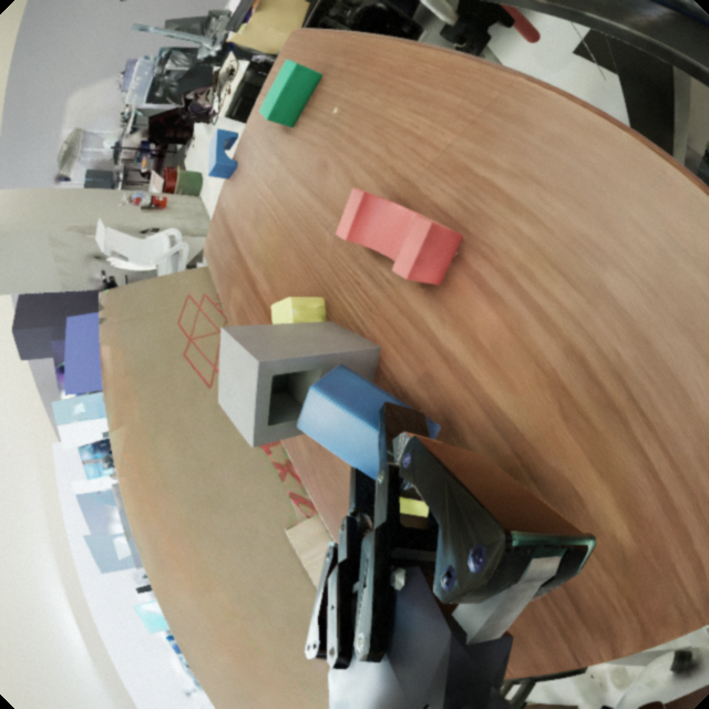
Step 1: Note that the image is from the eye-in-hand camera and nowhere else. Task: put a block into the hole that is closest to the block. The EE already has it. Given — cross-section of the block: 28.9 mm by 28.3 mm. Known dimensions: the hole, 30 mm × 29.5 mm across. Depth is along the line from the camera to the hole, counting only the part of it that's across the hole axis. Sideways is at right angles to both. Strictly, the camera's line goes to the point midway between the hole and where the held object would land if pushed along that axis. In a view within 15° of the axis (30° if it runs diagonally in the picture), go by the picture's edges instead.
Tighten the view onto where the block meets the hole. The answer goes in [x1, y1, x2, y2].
[240, 310, 400, 470]
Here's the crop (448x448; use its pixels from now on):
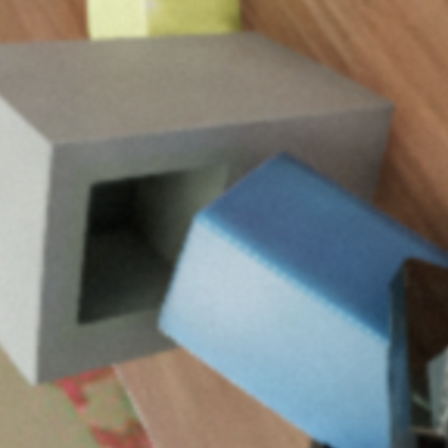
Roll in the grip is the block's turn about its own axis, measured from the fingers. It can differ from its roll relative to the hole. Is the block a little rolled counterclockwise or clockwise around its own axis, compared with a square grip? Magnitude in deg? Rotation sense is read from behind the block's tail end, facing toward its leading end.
Counterclockwise, 2 degrees
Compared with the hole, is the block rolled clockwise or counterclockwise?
Counterclockwise
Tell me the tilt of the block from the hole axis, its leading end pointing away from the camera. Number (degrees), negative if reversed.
-27
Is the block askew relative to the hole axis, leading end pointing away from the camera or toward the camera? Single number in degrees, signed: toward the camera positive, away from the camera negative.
27
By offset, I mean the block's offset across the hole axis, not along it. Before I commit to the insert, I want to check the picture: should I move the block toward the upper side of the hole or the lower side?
Move it toward the lower side in the picture.
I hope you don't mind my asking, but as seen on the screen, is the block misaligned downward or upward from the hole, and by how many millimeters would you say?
Upward, 8.9 mm
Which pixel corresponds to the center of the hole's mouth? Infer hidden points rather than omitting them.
[153, 244]
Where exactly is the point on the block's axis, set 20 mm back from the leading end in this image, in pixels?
[310, 297]
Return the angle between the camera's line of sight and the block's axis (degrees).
74 degrees
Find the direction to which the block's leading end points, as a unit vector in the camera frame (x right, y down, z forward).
[-0.82, -0.51, 0.25]
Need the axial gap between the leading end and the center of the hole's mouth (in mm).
11.3 mm
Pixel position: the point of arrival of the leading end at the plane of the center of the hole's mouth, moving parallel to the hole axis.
[183, 208]
